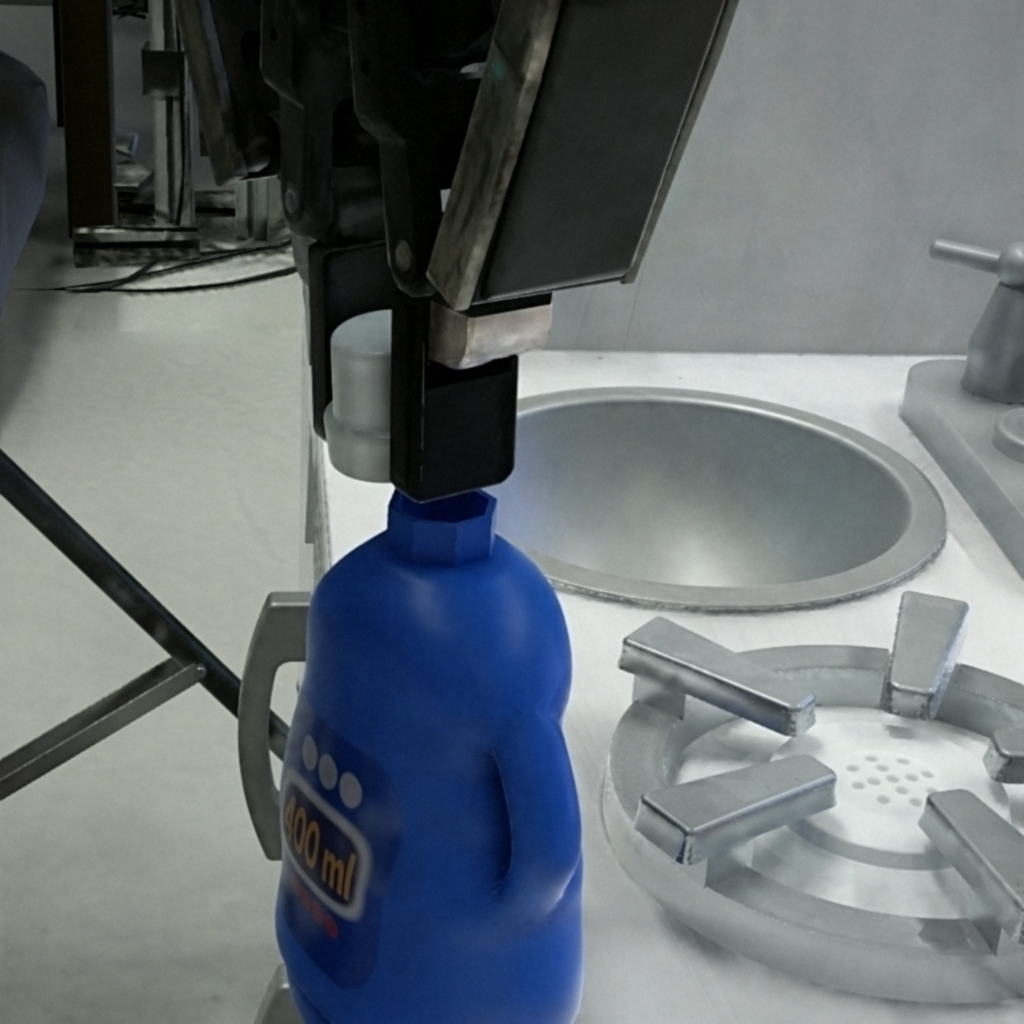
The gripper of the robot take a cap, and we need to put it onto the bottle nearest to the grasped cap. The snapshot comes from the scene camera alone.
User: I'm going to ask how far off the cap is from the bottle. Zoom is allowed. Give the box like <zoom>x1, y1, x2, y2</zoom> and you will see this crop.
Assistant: <zoom>240, 290, 560, 610</zoom>
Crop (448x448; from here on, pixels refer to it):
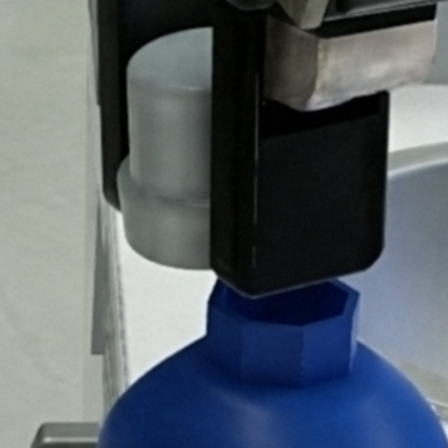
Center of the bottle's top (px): (283, 296)
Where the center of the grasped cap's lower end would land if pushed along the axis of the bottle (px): (220, 271)
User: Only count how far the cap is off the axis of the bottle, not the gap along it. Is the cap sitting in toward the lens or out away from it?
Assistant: out
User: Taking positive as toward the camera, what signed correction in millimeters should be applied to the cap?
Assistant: +7.0 mm
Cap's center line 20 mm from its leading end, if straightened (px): (228, 78)
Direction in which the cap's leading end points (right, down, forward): [0.07, 0.86, 0.50]
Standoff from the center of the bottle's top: 6.3 mm
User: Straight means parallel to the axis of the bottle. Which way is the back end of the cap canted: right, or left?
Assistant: It's canted left.
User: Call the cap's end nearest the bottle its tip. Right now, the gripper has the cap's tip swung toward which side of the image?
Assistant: Right
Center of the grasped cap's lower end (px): (222, 225)
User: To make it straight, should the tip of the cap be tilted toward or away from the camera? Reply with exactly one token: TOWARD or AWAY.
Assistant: TOWARD
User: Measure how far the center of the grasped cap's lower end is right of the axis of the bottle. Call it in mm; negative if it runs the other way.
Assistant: -8.1
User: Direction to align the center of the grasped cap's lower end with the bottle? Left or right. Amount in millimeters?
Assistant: Right, 8.1 mm
